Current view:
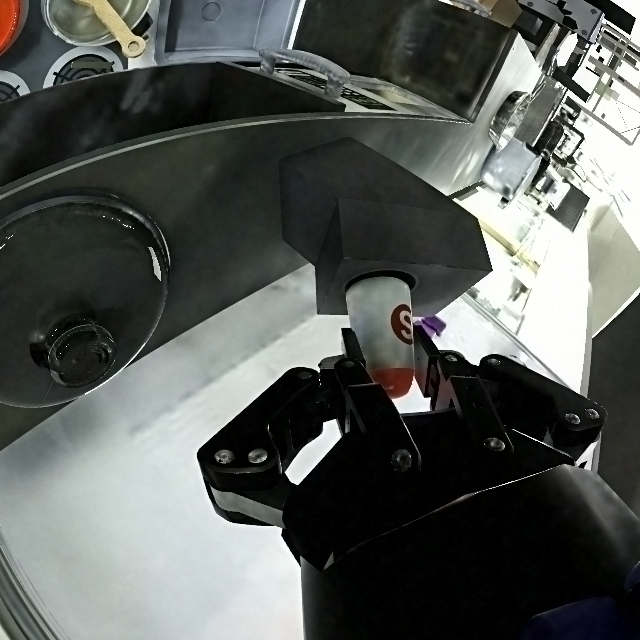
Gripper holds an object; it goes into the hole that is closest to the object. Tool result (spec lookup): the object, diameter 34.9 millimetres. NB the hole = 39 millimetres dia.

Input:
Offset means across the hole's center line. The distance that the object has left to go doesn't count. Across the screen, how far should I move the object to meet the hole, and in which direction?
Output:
1.8 mm to the right
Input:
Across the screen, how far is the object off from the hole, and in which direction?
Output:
1.8 mm to the left
